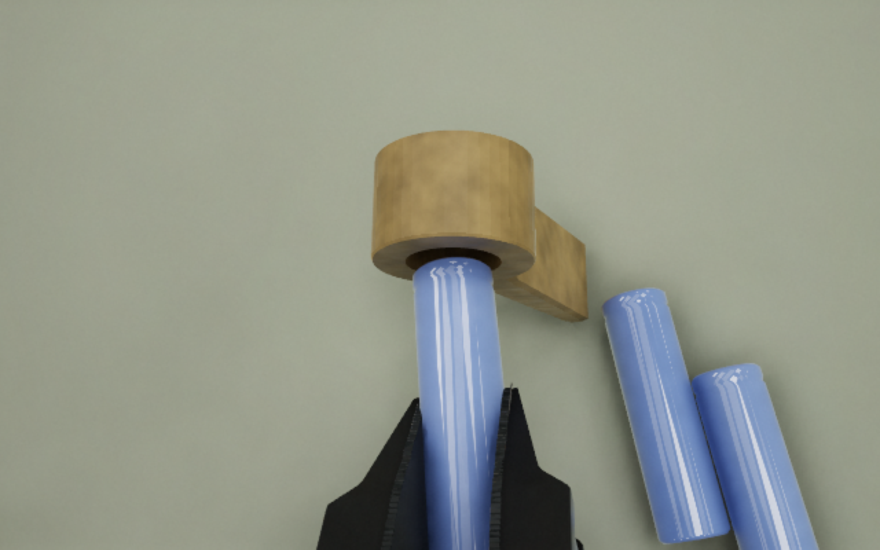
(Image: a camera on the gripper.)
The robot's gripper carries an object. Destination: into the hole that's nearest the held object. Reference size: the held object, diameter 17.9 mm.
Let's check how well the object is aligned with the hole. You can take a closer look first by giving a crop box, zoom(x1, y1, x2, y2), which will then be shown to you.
zoom(240, 140, 650, 550)
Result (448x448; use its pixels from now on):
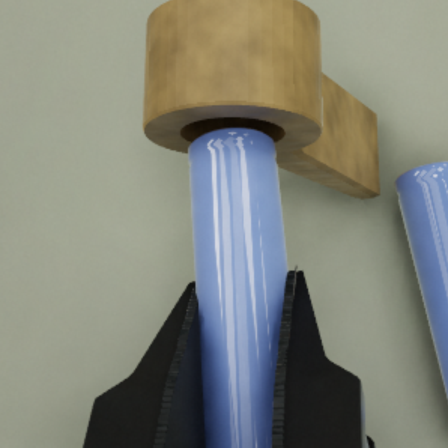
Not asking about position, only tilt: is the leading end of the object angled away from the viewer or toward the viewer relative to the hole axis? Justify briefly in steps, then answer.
If it were straight, the object would be seen about 73° from end-on
It's seen about 65° from end-on
Its tail end leans 73 - 65 = 8° toward the viewer, so its leading end points away from the viewer
Answer: away
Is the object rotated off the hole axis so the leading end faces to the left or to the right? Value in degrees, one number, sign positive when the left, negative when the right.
+5
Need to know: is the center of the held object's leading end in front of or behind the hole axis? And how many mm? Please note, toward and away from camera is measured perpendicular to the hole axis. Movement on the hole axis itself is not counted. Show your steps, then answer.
Leading end at [231, 144], hole at [232, 133]
Gap along the axis ≈ 1.8 mm
Pushed straight in, it lands at [231, 136]
Its miss has a component of 2.5 px away from the viewer
Scale that way ≈ 1.44 px/mm
Offset = 2.5 / 1.44 = 1.7 mm
Answer: behind, 1.7 mm
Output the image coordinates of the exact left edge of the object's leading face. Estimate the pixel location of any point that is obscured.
[187, 147]
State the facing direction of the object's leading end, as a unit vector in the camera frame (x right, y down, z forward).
[-0.07, -0.90, 0.42]
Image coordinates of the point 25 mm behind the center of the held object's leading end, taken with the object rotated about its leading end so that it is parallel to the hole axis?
[230, 265]
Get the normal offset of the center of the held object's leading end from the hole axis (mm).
1.8 mm
